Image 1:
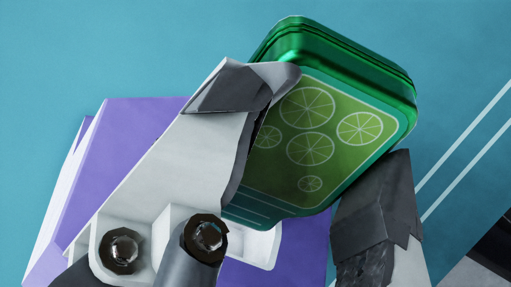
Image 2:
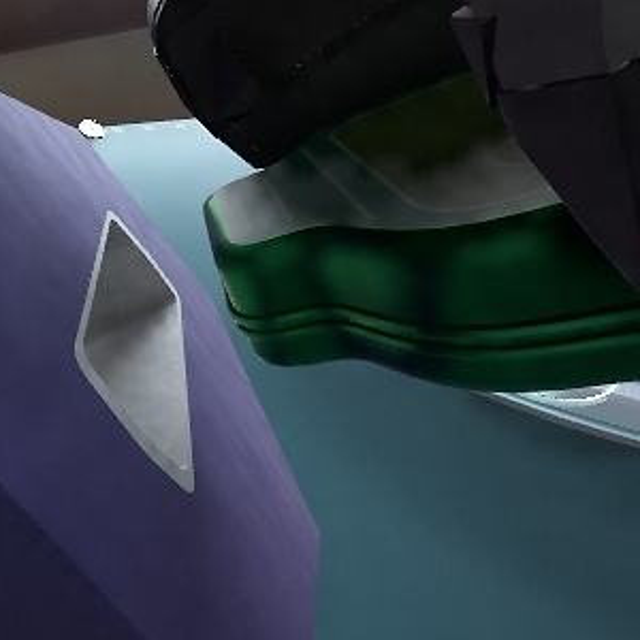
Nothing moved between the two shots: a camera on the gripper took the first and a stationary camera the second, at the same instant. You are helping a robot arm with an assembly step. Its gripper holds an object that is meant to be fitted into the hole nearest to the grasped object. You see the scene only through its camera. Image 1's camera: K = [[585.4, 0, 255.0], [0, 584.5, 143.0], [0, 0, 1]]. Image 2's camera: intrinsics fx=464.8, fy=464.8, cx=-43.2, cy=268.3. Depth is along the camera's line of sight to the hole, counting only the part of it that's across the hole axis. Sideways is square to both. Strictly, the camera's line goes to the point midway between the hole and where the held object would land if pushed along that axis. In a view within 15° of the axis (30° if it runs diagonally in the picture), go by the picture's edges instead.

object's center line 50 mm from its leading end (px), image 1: (326, 97)
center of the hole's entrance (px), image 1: (213, 215)
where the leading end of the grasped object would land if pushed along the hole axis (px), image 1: (215, 217)
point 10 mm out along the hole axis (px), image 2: (202, 287)
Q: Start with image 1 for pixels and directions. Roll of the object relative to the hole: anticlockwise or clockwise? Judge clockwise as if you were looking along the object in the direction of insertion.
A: anticlockwise
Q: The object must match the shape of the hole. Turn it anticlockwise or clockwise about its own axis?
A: clockwise
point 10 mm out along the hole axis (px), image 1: (227, 204)
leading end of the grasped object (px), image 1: (233, 203)
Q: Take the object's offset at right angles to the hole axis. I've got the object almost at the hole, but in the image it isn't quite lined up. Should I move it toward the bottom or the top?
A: top
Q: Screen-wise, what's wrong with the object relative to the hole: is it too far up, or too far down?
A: It's too far down on the screen.
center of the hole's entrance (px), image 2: (141, 317)
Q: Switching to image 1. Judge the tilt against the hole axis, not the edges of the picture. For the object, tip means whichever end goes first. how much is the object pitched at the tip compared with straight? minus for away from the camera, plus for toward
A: +10°
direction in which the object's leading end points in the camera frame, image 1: [-0.50, 0.60, 0.62]
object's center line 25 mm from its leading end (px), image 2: (460, 209)
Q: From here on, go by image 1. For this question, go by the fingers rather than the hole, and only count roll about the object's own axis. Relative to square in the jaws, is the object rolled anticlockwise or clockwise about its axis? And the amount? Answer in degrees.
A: anticlockwise, 1°
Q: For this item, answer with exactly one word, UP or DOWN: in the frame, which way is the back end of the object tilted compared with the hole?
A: UP
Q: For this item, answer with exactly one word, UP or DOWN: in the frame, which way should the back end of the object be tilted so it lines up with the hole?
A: DOWN
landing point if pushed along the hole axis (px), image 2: (139, 317)
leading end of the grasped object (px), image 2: (219, 278)
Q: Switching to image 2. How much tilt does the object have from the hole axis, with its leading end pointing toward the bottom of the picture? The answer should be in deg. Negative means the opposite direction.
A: -11
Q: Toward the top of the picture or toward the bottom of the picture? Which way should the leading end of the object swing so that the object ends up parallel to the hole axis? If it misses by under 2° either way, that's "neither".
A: down
